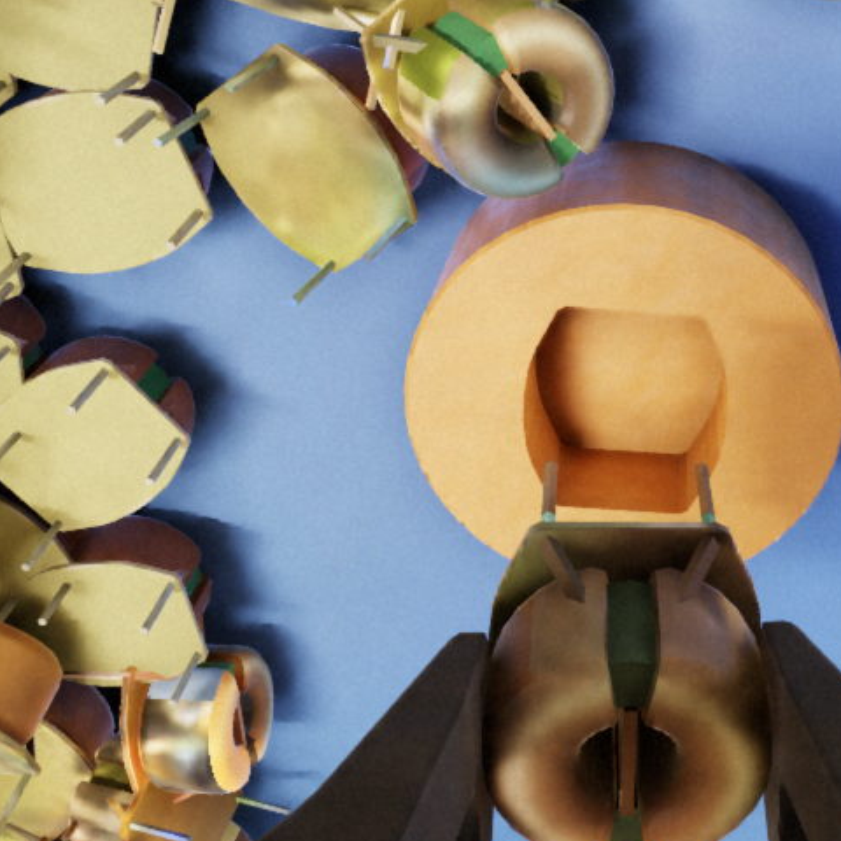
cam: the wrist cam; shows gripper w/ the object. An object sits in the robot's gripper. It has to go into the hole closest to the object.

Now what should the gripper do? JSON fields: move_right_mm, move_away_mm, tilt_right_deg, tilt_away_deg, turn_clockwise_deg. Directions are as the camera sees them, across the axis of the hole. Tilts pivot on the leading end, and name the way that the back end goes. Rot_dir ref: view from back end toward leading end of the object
{"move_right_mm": -1.0, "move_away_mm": 7.8, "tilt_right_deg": -3, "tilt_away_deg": 1, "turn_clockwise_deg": 0}
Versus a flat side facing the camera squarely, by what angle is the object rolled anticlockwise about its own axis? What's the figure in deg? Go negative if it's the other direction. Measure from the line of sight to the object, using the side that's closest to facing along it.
-3.1
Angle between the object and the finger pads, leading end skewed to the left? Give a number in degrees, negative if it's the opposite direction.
0.3
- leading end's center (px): [622, 575]
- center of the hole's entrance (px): [625, 414]
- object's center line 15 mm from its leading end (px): [625, 668]
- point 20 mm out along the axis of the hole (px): [619, 488]
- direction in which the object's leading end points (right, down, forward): [-0.05, -0.44, 0.90]
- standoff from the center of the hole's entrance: 49.0 mm
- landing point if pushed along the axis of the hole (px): [635, 368]
